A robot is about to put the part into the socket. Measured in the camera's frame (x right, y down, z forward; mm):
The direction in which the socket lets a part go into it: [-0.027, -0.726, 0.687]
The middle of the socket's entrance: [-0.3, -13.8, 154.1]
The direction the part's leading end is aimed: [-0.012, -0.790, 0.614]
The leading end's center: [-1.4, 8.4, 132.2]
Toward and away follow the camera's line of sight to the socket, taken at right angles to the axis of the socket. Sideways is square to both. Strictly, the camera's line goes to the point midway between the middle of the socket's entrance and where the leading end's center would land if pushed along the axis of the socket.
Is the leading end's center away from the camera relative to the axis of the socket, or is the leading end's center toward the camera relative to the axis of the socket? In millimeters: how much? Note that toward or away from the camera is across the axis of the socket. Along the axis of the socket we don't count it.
toward, 0.7 mm
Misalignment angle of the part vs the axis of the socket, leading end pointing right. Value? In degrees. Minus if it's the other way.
1
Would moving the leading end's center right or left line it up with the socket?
right
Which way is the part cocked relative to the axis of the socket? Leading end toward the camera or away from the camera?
toward
